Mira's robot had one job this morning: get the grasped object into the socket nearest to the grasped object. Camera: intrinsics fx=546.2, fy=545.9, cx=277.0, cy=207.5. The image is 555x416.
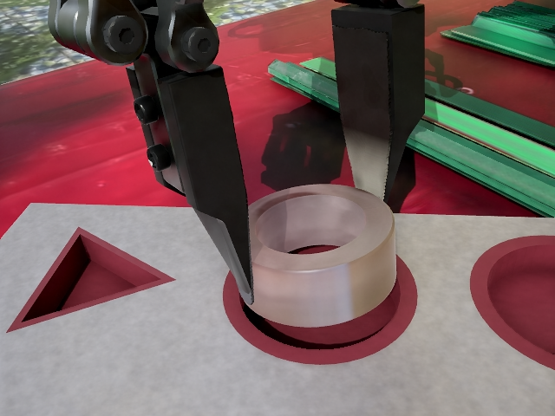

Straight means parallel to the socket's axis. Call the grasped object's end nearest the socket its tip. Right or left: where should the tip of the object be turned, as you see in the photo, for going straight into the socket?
left
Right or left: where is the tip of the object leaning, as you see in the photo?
right
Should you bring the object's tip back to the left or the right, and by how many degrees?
The left, 5°
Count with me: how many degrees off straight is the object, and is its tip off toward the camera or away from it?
5 degrees, toward the camera.
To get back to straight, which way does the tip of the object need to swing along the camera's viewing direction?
Away from the camera
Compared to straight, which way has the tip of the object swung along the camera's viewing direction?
Toward the camera
